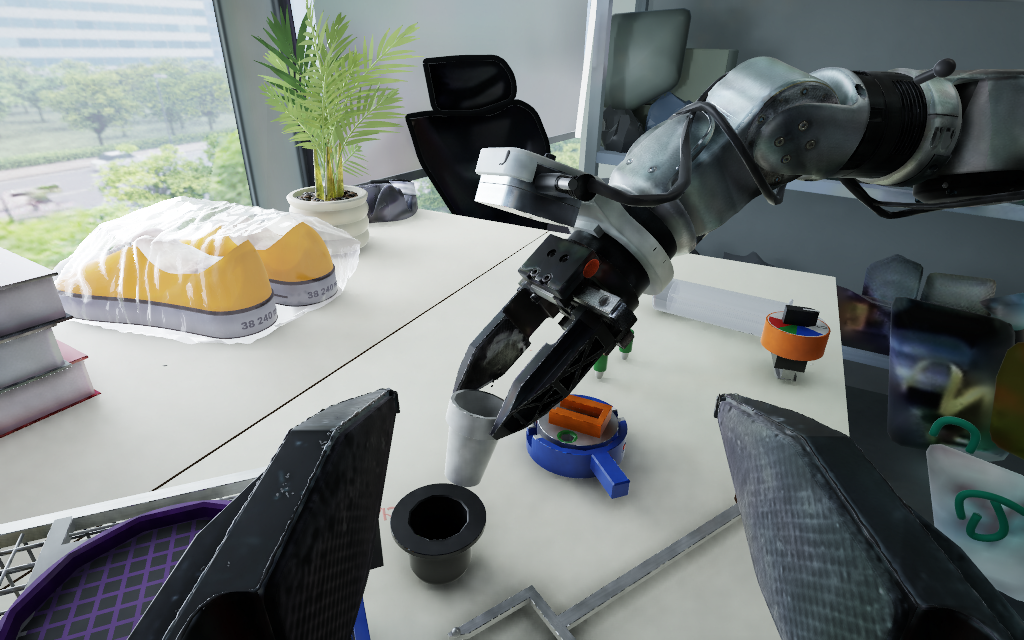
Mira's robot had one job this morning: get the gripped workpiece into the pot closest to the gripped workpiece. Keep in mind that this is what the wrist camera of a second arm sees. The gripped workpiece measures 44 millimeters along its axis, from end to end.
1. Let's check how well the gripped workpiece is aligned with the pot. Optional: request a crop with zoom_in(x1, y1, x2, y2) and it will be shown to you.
zoom_in(330, 400, 540, 610)
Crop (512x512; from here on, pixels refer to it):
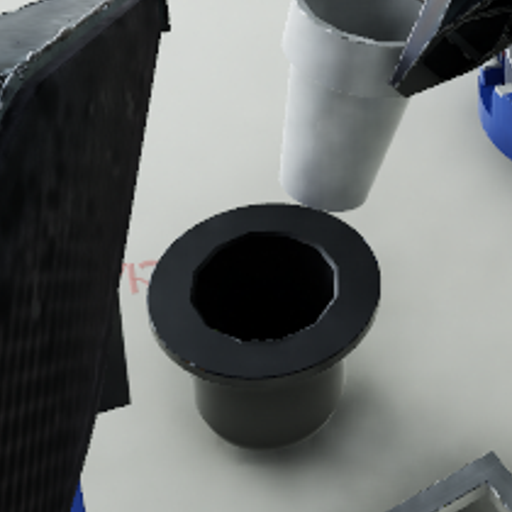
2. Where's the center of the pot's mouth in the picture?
[264, 283]
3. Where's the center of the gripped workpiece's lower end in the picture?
[323, 185]
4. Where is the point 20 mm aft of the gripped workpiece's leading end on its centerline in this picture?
[344, 107]
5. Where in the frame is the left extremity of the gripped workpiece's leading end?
[278, 179]
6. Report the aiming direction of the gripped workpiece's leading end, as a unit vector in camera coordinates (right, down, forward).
[-0.25, 0.93, 0.27]
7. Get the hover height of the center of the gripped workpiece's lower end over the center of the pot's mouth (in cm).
1.32
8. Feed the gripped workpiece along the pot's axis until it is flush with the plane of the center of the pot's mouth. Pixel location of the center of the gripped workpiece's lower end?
[324, 231]
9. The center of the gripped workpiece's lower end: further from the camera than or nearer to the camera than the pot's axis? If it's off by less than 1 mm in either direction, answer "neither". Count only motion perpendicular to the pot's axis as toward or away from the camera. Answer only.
Further
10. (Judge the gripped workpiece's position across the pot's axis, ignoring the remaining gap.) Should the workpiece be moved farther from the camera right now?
No
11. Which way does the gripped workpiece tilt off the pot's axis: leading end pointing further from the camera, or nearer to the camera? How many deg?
8° nearer
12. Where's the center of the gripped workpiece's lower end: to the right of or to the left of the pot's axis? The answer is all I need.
Right
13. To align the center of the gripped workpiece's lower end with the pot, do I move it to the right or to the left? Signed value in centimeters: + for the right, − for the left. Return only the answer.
-1.35
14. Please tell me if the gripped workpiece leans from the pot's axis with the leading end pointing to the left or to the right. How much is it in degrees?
14° left
